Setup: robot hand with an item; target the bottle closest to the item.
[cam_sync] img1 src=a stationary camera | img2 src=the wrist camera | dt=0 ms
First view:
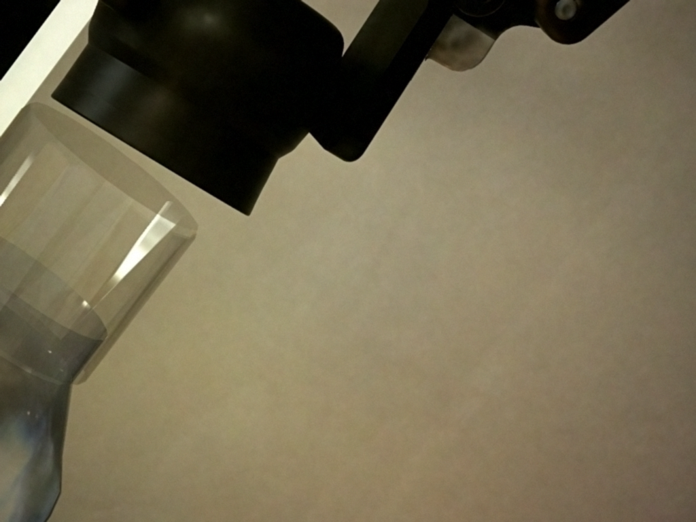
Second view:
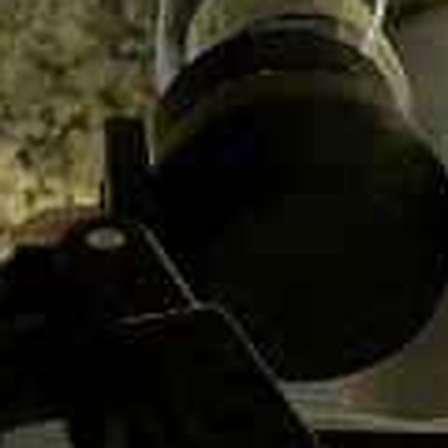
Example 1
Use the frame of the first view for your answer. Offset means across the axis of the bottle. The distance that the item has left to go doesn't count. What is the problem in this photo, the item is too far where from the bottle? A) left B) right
B

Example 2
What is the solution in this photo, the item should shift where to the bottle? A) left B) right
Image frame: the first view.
A

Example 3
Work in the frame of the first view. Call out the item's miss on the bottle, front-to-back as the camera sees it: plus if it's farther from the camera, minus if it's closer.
+2.8 mm

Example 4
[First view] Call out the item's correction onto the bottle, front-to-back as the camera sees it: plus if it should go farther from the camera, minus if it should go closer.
-2.8 mm

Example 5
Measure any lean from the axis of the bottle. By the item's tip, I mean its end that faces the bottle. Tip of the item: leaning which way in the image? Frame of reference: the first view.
Right

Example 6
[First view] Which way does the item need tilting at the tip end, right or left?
Left

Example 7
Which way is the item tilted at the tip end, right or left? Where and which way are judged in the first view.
Right

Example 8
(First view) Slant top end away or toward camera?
toward

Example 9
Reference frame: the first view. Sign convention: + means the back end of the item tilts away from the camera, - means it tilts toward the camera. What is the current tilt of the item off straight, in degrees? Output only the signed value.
+7
